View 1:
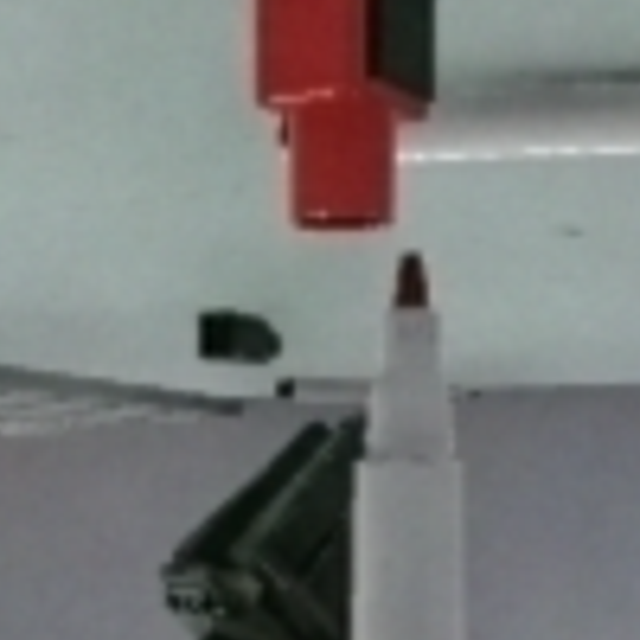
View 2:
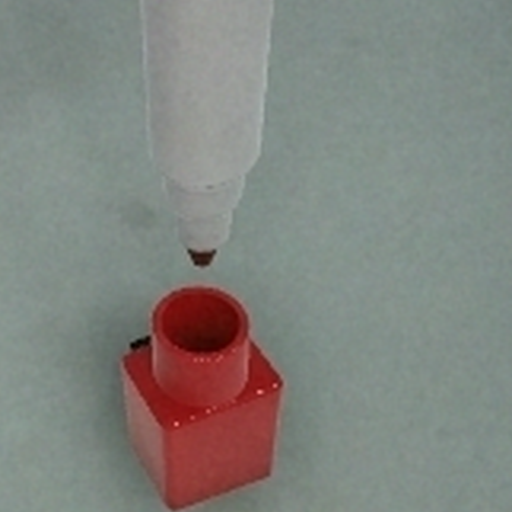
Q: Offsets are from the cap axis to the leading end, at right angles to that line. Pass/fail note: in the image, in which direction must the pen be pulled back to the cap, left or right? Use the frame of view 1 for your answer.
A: Left
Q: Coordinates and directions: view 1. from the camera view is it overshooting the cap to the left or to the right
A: to the right
